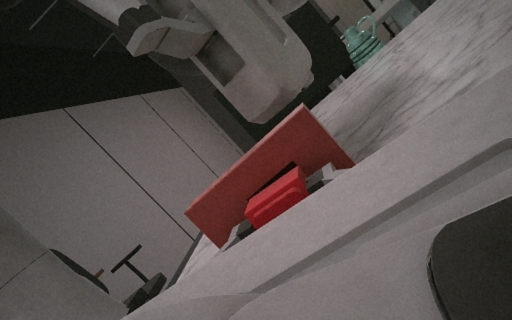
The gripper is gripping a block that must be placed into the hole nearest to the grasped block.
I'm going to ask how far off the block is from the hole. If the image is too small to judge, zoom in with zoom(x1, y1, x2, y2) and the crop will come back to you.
zoom(200, 130, 390, 320)
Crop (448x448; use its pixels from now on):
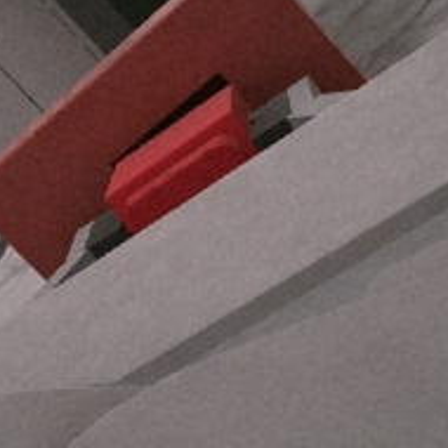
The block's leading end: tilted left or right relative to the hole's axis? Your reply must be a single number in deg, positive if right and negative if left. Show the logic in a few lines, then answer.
Leading end at [216, 179]
10 mm back along its center line: [215, 198]
If it were straight, that would be at [216, 198]
The difference has a component of 0.6 px left
At about 4.82 px/mm, that's 0.6 / 4.82 = 0.1 mm
Its tail end leans asin(0.1 / 10) = 1° that way, so its leading end points right
Answer: 1
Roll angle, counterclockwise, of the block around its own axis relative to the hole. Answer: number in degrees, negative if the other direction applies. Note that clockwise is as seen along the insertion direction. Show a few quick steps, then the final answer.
Across its leading end, its midline runs from [159, 217] to [275, 140]
Matched to the hole, that would run from [163, 221] to [271, 135]
So it's rolled about 5° clockwise
Answer: -5
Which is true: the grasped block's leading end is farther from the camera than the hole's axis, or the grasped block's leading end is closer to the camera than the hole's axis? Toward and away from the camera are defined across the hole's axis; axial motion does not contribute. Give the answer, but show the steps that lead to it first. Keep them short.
Leading end at [216, 179], hole at [212, 171]
Gap along the axis ≈ 0.7 mm
Pushed straight in, it lands at [216, 178]
Its miss has a component of 6.5 px farther from the camera
Scale that way ≈ 4.22 px/mm
Offset = 6.5 / 4.22 = 1.5 mm
Answer: Farther
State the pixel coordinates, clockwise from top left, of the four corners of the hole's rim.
[109, 164], [218, 71], [317, 179], [206, 265]
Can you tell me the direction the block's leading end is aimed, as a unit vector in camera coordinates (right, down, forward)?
[0.12, -0.26, 0.96]
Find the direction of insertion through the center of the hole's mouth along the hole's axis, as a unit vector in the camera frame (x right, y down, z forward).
[0.11, -0.25, 0.96]
